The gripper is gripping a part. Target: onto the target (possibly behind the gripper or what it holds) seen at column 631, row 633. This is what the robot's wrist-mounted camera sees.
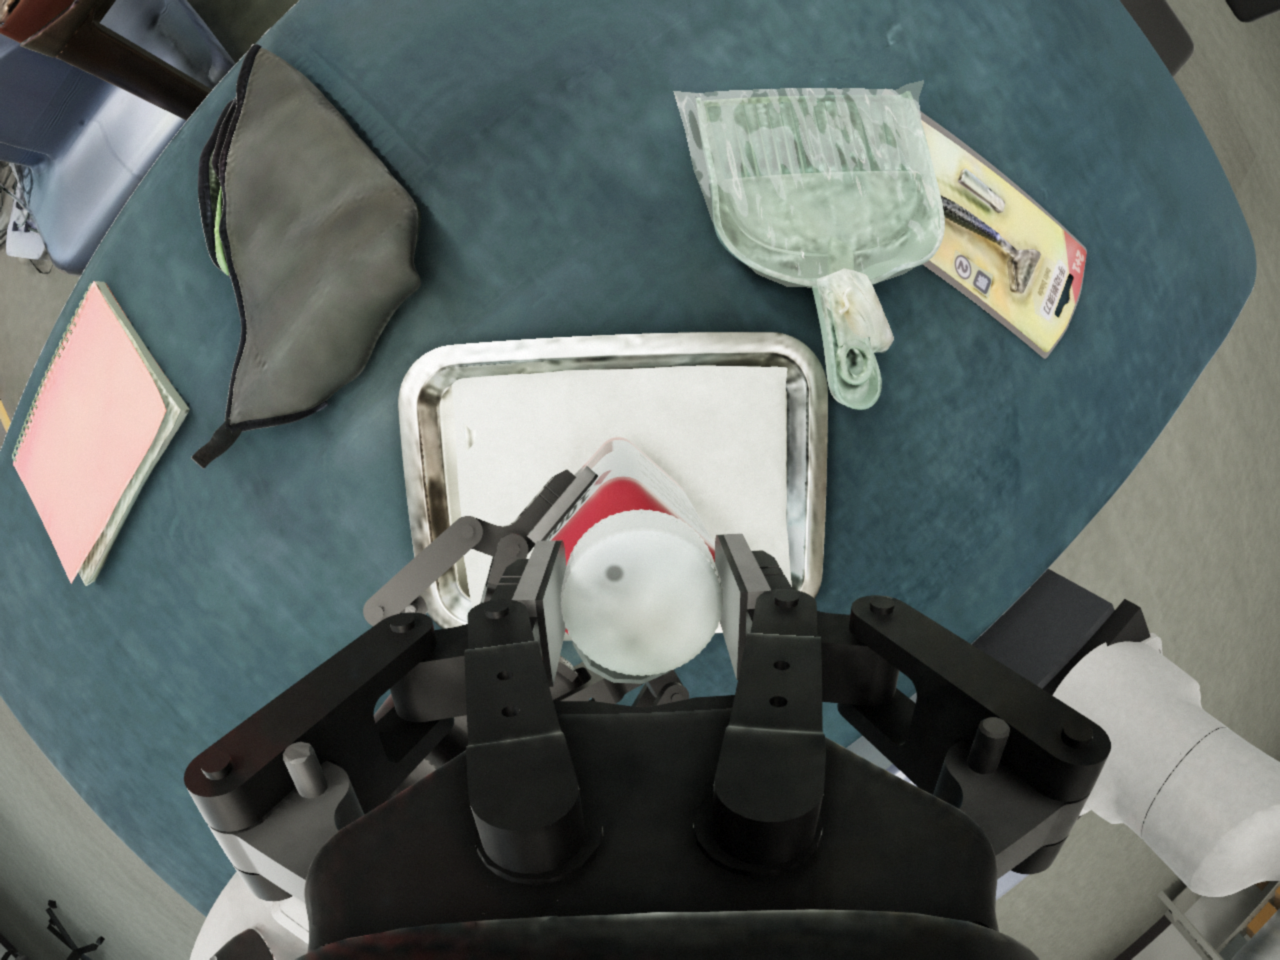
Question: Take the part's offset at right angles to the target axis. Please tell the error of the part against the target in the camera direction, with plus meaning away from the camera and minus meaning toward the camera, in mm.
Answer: -18.3 mm

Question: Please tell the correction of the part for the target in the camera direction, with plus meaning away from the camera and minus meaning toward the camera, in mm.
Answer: +18.3 mm

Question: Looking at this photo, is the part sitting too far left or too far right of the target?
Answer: It's sitting too far right.

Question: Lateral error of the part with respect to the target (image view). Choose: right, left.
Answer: Right
